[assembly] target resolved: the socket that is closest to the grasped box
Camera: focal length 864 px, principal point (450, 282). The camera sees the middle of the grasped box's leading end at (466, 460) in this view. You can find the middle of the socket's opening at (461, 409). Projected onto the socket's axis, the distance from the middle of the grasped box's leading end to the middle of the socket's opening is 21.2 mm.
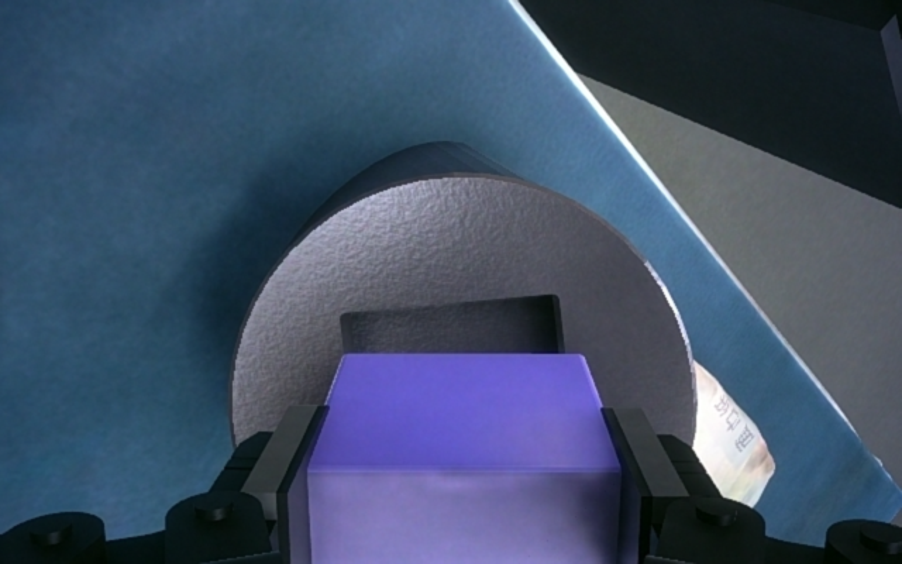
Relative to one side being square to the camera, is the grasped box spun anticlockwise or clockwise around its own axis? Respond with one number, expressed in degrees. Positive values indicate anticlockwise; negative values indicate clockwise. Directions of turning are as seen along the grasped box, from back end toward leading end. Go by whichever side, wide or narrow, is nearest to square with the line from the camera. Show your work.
Across its leading end, its midline runs from (347, 460) to (585, 459)
Square to the camera, that would run from (347, 460) to (585, 459)
So it's rolled about 0°
So: 0
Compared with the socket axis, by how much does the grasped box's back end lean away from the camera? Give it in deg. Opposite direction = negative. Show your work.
Leading end at (466, 460)
30 mm back along its center line: (467, 538)
If it were straight, that would be at (466, 512)
The difference has a component of 26.2 px further from the camera
At about 5.27 px/mm, that's 26.2 / 5.27 = 5.0 mm
Its back end leans asin(5.0 / 30) = 10° that way, so its leading end points nearer to the camera
So: 10
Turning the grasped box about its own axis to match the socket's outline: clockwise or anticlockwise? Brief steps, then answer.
Across its leading end, its midline runs from (347, 460) to (585, 459)
Matched to the socket, that would run from (348, 470) to (585, 449)
So it's rolled about 5° clockwise
So: Anticlockwise
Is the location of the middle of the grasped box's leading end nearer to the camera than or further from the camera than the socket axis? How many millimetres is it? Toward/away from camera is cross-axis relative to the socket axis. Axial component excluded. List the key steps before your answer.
Leading end at (466, 460), socket at (461, 409)
Gap along the axis ≈ 21.2 mm
Pushed straight in, it lands at (466, 432)
Its miss has a component of 22.5 px further from the camera
Scale that way ≈ 4.06 px/mm
Offset = 22.5 / 4.06 = 5.5 mm
So: 5.5 mm further
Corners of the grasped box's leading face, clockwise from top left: (341, 352), (589, 350), (581, 561), (352, 561)
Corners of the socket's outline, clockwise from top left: (339, 313), (562, 291), (581, 503), (363, 523)
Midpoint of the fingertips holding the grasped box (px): (464, 466)
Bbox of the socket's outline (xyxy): [339, 291, 581, 523]
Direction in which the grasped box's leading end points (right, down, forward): [0.01, -0.28, 0.96]
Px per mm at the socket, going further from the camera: 4.1
